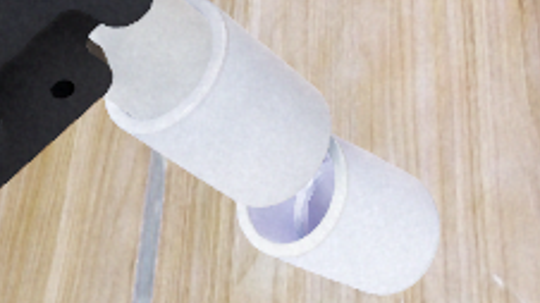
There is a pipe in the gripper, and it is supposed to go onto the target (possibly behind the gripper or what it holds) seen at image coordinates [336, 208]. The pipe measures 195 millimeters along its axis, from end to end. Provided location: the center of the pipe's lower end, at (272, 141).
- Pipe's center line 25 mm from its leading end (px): (211, 97)
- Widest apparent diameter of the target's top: 106 px
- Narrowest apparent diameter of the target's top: 85 px
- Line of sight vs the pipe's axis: 42°
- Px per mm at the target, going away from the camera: 3.2
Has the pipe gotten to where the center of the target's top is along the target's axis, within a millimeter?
No
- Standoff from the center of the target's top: 30 mm
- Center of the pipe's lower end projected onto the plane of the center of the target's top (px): (343, 176)
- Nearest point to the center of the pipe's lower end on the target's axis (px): (263, 175)
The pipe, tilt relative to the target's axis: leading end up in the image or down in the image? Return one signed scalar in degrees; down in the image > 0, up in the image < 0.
7
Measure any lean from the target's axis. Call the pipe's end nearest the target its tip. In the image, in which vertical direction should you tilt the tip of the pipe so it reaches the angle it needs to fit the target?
Up
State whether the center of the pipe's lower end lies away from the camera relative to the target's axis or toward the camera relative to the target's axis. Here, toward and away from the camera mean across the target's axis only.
Away
